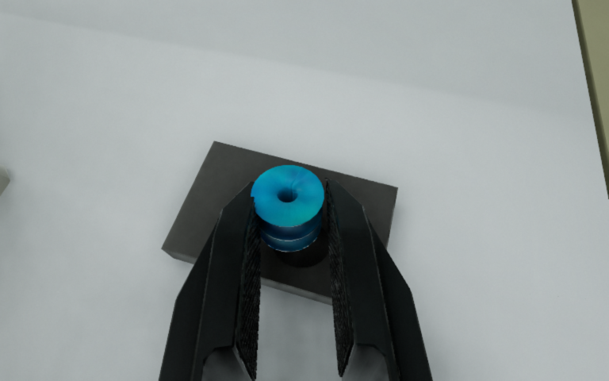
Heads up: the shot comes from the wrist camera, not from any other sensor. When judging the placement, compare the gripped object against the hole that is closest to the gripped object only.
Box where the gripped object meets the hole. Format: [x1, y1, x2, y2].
[220, 140, 380, 300]
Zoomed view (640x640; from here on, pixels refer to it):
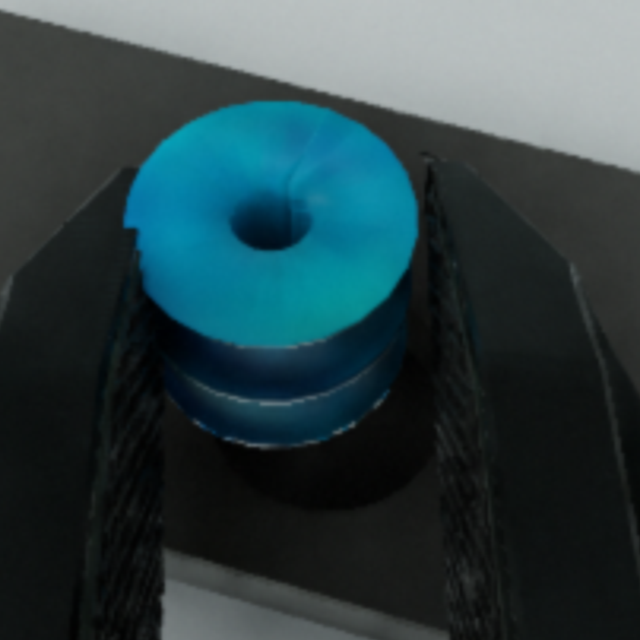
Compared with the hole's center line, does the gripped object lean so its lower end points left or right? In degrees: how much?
0°
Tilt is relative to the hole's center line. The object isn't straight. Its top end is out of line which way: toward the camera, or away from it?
away
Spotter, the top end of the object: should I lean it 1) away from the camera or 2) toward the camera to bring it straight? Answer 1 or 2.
2
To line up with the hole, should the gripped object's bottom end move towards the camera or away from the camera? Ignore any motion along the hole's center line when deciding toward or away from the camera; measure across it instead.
Towards
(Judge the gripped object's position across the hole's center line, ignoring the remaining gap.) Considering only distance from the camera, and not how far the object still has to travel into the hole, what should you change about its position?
Move it closer to the camera
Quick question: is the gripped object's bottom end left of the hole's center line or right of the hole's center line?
Left
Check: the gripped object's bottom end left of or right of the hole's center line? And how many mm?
3.9 mm left
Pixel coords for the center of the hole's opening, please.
[328, 389]
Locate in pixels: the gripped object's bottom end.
[278, 329]
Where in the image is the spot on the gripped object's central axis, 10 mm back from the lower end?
[274, 262]
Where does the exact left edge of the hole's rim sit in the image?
[205, 394]
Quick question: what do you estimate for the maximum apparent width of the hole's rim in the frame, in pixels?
246
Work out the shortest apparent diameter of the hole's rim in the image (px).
234
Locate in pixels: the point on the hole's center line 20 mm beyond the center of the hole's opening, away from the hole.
[329, 303]
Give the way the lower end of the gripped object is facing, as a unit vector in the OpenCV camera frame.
[0.00, 0.57, 0.82]
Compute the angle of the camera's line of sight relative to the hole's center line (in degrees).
18
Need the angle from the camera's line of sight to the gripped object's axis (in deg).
29
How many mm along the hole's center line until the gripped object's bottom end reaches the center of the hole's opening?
10.9 mm
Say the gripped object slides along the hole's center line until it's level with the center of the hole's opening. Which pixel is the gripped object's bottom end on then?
[282, 373]
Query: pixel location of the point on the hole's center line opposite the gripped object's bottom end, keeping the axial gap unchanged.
[328, 346]
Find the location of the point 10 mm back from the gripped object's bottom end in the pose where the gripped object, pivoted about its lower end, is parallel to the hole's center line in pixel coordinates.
[274, 280]
